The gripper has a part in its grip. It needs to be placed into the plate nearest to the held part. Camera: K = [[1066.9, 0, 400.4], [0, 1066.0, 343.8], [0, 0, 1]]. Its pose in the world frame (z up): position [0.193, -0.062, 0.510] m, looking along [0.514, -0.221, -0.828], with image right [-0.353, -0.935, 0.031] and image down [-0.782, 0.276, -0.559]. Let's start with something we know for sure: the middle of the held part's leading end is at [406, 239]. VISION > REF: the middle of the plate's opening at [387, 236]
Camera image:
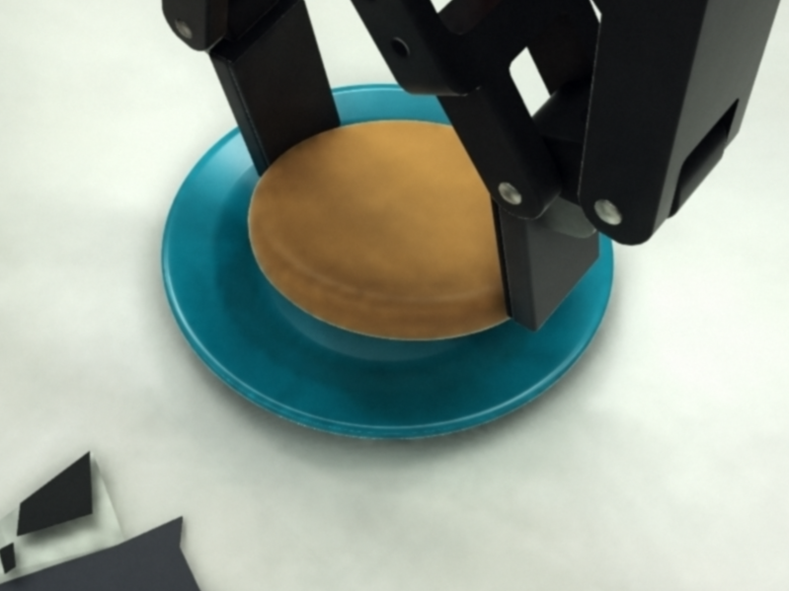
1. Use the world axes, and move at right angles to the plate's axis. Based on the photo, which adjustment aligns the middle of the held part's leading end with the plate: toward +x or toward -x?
+x

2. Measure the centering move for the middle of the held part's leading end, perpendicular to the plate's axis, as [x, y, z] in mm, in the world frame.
[9.1, 0.7, 0.0]

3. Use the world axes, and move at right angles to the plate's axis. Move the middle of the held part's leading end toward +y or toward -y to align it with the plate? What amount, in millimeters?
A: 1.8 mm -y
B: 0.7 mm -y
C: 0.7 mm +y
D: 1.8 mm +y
C

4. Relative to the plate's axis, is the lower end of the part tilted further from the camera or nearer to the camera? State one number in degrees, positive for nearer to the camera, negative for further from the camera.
12

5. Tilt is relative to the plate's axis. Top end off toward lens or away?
away

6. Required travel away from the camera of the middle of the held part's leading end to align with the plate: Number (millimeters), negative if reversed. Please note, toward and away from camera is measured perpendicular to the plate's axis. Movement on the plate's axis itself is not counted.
8.1

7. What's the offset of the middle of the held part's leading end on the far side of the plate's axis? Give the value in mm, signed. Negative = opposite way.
-8.1

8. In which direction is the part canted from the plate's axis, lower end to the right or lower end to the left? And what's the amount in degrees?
left, 1 deg

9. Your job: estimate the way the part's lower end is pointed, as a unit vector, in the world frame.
[-0.18, 0.09, -0.98]

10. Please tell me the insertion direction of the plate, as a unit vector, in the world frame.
[0.00, 0.00, -1.00]

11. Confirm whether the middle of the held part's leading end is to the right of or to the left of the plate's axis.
right

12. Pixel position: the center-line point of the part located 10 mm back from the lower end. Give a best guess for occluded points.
[409, 201]

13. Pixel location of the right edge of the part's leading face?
[557, 247]

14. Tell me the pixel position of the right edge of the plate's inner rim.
[591, 245]

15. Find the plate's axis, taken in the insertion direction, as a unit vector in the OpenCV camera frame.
[-0.03, 0.56, 0.83]

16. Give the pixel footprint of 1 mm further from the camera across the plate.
3.5

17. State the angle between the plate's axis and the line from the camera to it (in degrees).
40 deg

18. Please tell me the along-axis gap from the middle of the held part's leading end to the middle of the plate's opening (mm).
9.1 mm

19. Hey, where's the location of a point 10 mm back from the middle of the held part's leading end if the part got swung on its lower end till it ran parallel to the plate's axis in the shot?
[408, 208]

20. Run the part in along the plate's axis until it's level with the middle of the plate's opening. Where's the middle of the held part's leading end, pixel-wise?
[405, 266]
